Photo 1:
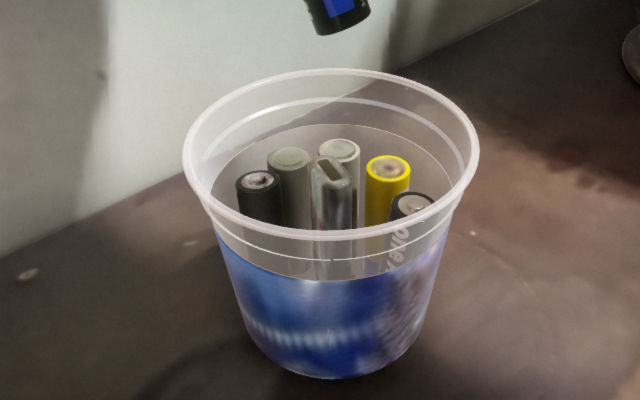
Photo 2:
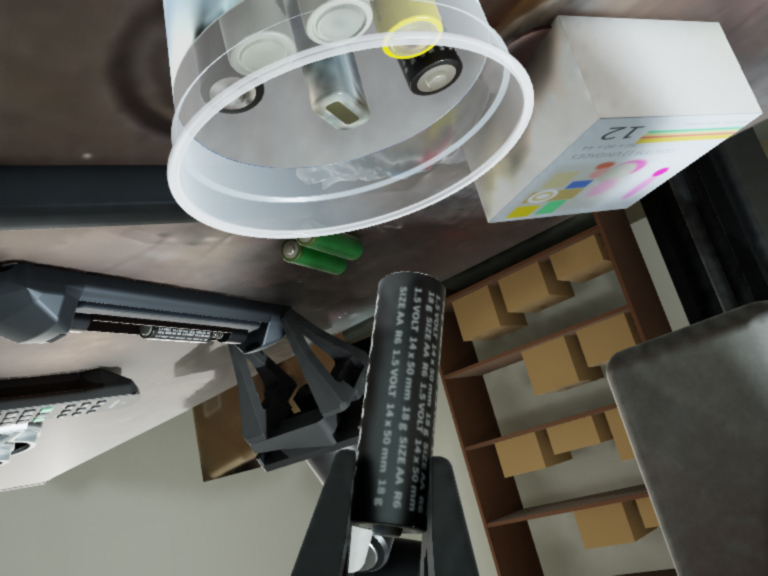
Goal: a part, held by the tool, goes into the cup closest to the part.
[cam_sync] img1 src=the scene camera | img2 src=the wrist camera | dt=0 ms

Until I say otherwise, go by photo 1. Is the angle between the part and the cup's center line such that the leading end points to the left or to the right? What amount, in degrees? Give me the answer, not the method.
21° right

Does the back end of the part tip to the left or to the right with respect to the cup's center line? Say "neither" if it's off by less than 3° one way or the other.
Left

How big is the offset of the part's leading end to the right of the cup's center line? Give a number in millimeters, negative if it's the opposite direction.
4.3

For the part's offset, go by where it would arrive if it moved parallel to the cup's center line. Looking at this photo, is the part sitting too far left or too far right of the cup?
It's sitting too far right.

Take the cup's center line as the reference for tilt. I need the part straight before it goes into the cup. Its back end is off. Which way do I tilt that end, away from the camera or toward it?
Toward the camera.

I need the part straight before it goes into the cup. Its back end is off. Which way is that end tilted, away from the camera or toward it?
Away from the camera.

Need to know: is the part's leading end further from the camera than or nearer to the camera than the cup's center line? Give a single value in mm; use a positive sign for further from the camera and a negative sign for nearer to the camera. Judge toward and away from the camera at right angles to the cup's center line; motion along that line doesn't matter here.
0.5

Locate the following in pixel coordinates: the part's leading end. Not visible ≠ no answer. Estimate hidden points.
(344, 25)

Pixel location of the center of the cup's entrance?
(329, 135)

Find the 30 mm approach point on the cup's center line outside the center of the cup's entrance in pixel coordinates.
(327, 31)

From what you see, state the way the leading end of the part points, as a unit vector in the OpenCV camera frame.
[0.38, 0.81, 0.45]

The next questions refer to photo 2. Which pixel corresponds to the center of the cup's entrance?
(356, 161)

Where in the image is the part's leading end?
(412, 284)

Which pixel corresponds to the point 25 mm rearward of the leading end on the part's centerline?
(400, 399)

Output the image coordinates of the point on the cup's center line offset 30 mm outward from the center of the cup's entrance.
(391, 284)

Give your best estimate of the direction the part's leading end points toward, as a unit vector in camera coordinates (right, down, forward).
[0.11, -0.89, 0.44]

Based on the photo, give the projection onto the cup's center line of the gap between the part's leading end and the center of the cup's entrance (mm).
31.4

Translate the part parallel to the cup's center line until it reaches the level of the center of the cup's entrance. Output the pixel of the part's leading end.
(375, 155)

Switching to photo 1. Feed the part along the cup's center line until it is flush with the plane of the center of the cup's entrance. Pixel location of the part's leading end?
(344, 133)
